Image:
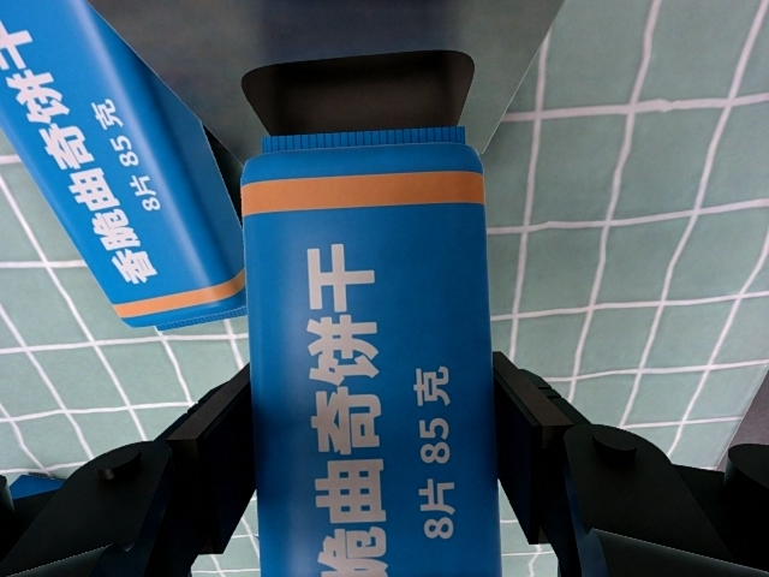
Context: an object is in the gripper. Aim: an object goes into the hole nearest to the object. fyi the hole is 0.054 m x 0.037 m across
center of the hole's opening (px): [362, 112]
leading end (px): [362, 132]
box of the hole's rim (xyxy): [226, 44, 484, 156]
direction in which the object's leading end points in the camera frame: [-0.05, -1.00, -0.01]
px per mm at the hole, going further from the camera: 2.4
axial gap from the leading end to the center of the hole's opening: 7.8 mm
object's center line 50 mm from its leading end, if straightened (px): [378, 333]
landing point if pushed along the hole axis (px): [360, 103]
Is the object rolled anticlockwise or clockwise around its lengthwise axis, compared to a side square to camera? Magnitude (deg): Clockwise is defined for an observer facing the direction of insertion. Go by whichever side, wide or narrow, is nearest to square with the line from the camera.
anticlockwise, 3.3 deg
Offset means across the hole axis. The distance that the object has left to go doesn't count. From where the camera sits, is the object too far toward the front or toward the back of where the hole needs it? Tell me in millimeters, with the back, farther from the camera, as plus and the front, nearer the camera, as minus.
-3.7 mm
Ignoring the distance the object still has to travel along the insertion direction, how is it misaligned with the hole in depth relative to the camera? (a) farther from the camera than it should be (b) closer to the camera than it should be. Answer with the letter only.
b
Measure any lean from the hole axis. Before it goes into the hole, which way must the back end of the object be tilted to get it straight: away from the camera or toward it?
The back end must be tilted 6.4° toward the camera.
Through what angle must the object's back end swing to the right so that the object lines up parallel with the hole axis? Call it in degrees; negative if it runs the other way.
1.6
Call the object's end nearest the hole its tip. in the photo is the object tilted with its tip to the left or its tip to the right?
right
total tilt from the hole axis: 6.6 deg
